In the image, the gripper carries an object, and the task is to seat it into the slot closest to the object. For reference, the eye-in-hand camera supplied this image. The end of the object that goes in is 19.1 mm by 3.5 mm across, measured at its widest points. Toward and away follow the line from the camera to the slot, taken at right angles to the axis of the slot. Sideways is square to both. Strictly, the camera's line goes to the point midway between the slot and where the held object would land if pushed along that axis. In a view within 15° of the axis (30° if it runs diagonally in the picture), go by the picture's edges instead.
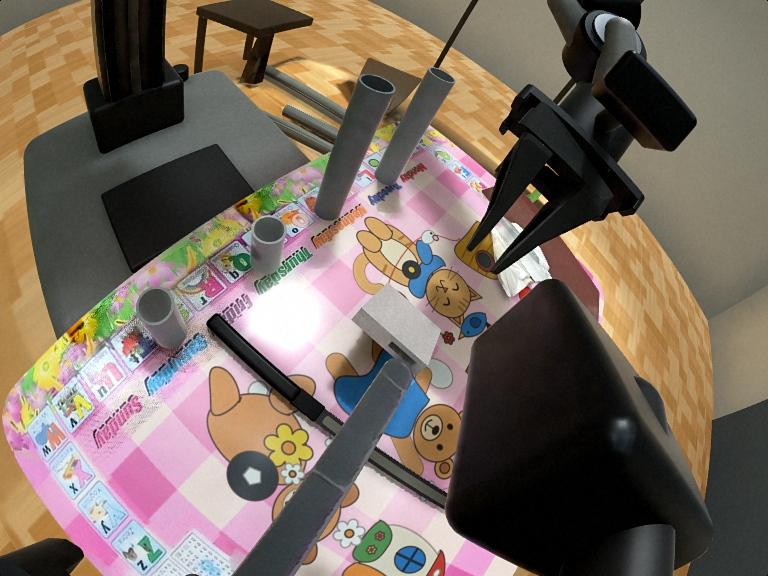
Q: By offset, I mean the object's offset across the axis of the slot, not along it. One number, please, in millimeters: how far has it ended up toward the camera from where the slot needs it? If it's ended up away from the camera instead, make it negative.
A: -5.8 mm
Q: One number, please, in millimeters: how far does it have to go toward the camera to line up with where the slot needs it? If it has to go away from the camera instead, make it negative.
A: +5.8 mm
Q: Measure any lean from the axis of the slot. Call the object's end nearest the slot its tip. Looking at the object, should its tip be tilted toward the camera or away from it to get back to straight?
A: away
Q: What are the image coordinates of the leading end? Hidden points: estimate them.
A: [403, 364]
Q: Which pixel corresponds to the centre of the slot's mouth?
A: [402, 354]
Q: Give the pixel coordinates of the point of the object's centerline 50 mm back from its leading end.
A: [365, 426]
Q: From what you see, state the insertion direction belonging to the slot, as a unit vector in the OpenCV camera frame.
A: [0.31, -0.29, 0.91]
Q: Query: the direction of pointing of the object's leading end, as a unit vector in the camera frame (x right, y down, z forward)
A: [0.42, -0.47, 0.78]
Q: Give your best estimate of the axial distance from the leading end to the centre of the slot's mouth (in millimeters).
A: 0.4 mm
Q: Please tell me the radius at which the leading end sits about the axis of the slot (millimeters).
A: 6.7 mm
